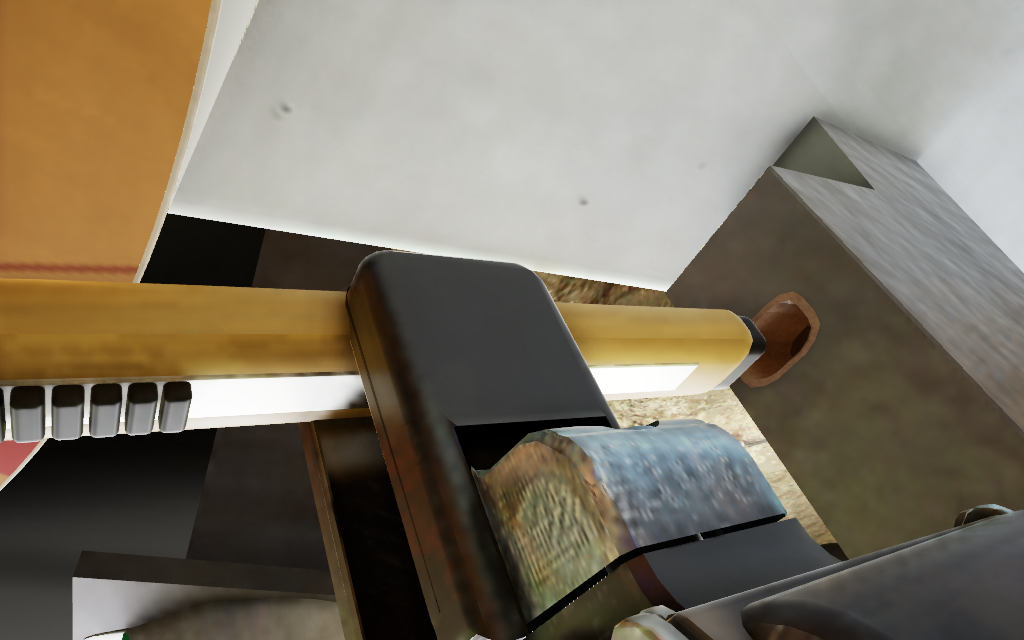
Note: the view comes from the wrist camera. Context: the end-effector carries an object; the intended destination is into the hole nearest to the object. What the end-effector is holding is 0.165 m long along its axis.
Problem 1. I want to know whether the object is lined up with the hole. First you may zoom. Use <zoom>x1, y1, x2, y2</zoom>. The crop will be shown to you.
<zoom>540, 150, 990, 600</zoom>
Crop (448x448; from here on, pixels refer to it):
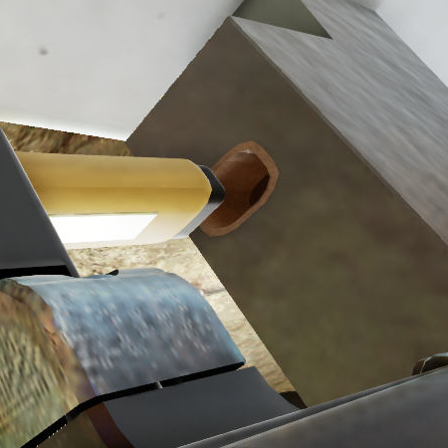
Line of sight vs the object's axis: 38 degrees
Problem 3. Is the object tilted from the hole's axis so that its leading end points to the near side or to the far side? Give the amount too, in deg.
1 degree to the near side
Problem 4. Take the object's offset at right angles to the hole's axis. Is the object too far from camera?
No
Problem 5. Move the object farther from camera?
Yes
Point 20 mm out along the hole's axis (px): (156, 191)
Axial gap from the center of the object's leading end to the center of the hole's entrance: 15.7 mm
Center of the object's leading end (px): (197, 202)
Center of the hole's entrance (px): (230, 190)
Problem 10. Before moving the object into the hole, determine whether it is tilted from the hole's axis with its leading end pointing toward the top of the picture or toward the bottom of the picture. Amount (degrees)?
1 degree down
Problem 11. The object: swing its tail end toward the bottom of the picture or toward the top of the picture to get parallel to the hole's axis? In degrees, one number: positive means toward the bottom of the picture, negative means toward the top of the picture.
1
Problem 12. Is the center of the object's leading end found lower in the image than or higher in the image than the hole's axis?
Lower
